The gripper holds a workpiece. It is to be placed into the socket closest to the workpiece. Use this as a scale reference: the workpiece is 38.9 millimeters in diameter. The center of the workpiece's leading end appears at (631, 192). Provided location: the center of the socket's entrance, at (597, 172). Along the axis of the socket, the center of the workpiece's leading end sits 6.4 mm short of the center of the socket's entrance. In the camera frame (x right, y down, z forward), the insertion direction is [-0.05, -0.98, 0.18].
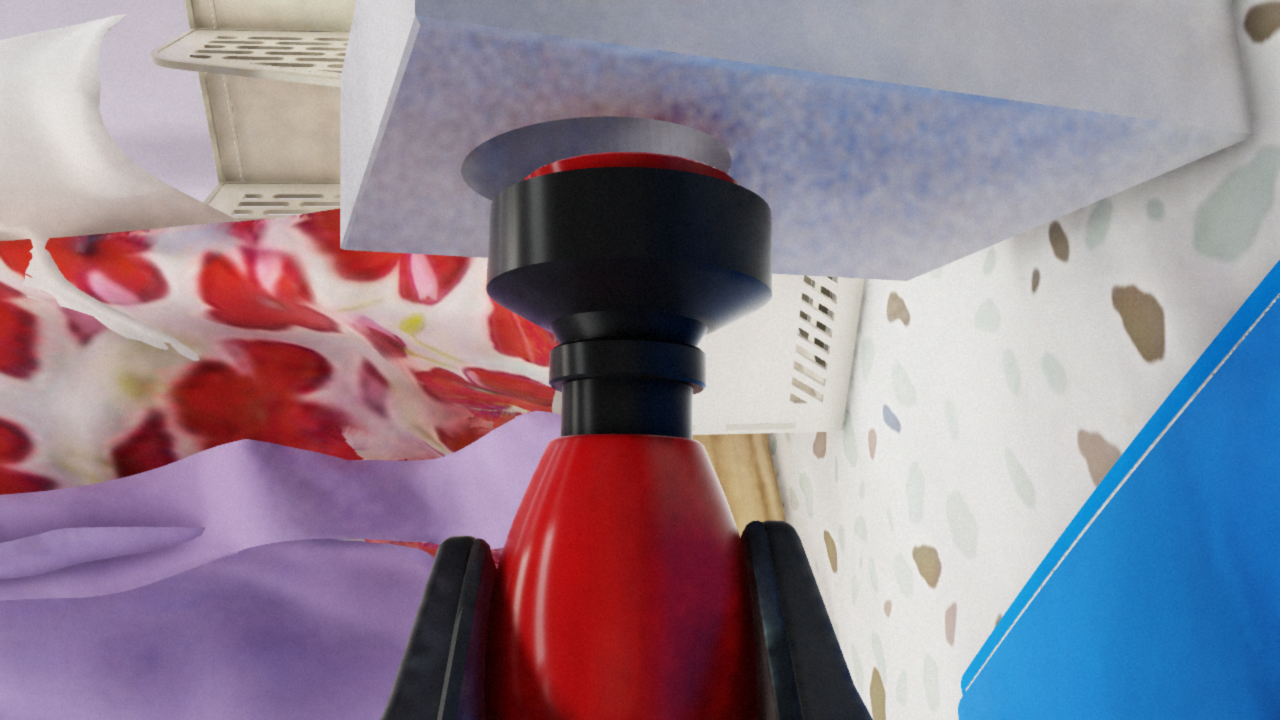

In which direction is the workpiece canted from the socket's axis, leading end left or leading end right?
right
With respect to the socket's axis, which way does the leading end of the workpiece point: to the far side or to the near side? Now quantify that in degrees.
0 degrees
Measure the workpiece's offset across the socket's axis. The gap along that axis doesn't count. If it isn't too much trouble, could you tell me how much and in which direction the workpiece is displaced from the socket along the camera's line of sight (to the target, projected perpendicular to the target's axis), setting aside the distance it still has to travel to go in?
8.4 mm toward the camera
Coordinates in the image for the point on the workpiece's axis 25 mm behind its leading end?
(627, 368)
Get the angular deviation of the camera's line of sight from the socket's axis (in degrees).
69
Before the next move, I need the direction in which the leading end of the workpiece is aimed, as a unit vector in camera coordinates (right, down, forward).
[0.02, -0.98, 0.18]
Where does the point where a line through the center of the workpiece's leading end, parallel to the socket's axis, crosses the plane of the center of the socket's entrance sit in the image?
(629, 149)
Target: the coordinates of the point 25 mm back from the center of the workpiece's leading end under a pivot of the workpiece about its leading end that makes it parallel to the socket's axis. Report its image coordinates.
(640, 368)
